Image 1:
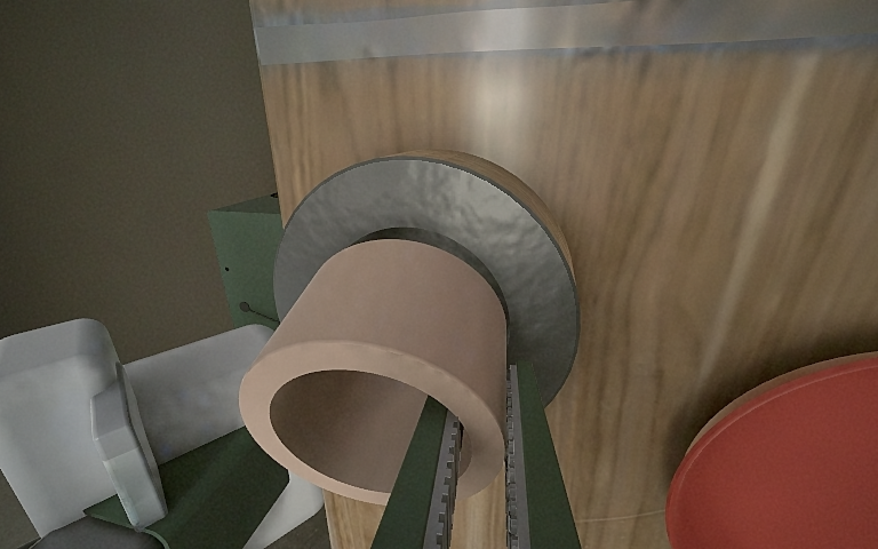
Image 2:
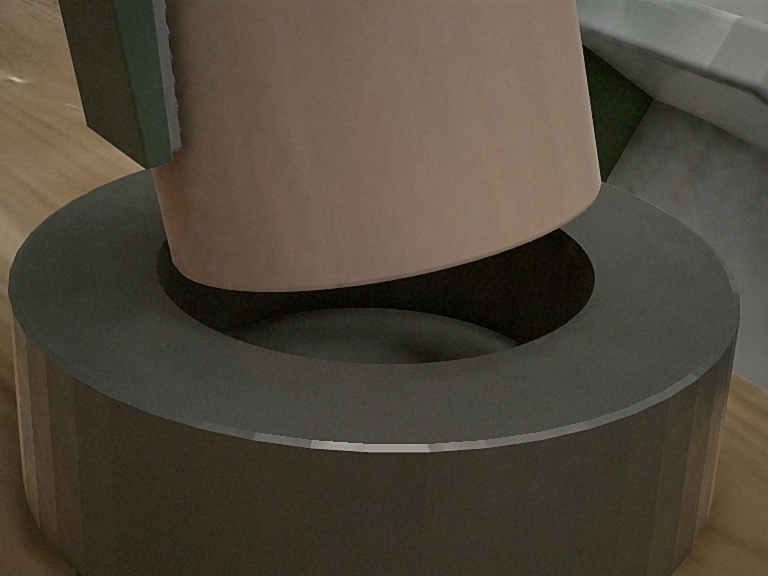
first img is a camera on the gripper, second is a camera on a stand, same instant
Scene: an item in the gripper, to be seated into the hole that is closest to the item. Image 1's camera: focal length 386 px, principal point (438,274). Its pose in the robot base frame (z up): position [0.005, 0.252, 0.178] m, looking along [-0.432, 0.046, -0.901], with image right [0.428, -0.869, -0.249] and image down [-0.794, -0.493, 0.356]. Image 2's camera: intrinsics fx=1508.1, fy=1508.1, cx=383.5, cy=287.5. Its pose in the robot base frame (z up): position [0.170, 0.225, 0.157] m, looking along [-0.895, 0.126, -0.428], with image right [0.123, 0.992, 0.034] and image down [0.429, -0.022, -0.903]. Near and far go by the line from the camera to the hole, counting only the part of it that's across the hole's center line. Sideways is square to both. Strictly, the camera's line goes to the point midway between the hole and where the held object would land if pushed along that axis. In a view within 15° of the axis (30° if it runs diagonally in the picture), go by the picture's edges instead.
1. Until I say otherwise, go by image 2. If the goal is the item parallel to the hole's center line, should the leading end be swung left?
yes
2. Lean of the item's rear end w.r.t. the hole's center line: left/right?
left
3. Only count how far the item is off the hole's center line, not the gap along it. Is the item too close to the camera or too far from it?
Too close
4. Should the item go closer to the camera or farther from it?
Farther
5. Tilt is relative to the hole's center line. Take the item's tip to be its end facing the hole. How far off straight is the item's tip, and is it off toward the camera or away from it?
8°, toward the camera
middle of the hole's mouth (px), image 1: (412,321)
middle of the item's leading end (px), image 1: (405,325)
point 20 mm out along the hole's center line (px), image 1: (395,345)
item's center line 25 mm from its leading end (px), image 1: (390,374)
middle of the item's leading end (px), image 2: (385,217)
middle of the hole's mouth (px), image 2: (376,260)
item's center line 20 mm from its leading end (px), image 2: (366,111)
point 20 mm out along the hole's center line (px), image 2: (379,160)
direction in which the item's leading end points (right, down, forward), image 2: [0.18, 0.94, 0.30]
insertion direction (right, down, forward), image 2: [-0.03, 0.90, 0.43]
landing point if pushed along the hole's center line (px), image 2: (384,268)
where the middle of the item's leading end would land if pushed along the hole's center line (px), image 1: (413,313)
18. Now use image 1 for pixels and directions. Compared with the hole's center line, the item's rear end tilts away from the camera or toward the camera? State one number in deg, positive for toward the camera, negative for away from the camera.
-8
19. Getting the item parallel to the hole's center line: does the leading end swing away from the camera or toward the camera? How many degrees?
away, 8°
